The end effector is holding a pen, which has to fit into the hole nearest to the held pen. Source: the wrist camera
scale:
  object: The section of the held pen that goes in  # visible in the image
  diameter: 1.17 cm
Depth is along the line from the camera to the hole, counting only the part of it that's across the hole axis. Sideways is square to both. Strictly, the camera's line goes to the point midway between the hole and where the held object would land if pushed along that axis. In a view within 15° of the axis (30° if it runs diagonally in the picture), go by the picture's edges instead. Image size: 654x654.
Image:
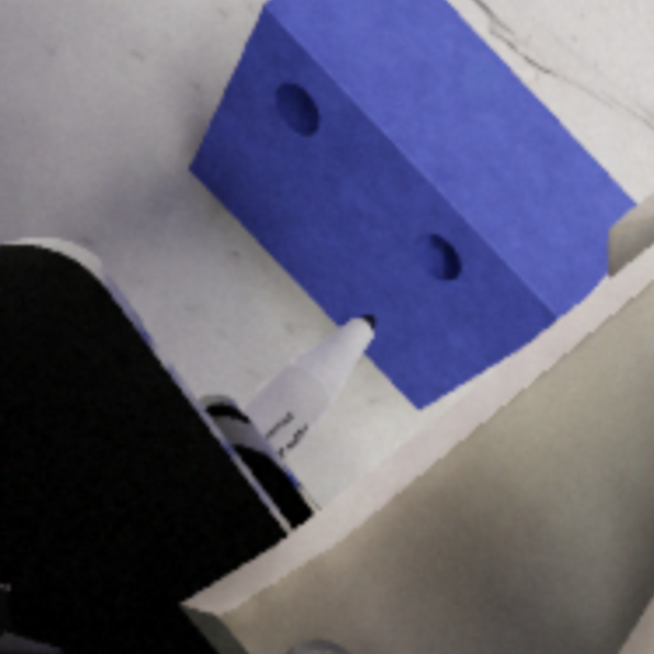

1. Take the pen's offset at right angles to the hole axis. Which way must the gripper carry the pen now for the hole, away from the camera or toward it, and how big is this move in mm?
Toward the camera, 2.1 mm.
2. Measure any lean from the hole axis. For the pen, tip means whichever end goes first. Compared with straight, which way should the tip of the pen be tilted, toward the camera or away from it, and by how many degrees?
Toward the camera, 7°
